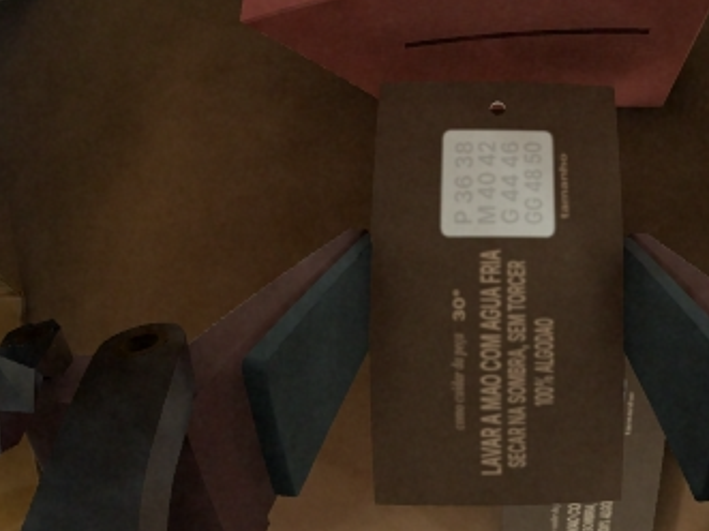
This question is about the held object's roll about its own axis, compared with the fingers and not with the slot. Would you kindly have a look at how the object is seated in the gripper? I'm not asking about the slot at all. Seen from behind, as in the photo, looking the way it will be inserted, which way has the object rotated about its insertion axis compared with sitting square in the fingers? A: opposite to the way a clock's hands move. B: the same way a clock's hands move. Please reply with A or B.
B
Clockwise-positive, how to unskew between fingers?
-1.6°
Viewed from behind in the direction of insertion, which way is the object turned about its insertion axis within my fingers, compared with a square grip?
Clockwise
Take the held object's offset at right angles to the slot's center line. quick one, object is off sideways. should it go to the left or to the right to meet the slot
to the right
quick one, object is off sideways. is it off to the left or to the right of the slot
to the left
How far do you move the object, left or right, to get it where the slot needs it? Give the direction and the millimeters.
5.1 mm right
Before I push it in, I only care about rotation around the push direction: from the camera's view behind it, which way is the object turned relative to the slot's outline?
Clockwise
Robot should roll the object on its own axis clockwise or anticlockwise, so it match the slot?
anticlockwise
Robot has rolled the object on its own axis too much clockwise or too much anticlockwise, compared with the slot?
clockwise
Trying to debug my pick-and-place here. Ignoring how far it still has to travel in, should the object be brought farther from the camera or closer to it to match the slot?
Closer
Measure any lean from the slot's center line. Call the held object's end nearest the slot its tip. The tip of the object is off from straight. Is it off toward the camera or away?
away
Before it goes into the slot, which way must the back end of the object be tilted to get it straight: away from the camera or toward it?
The back end must be tilted 10.2° away from the camera.
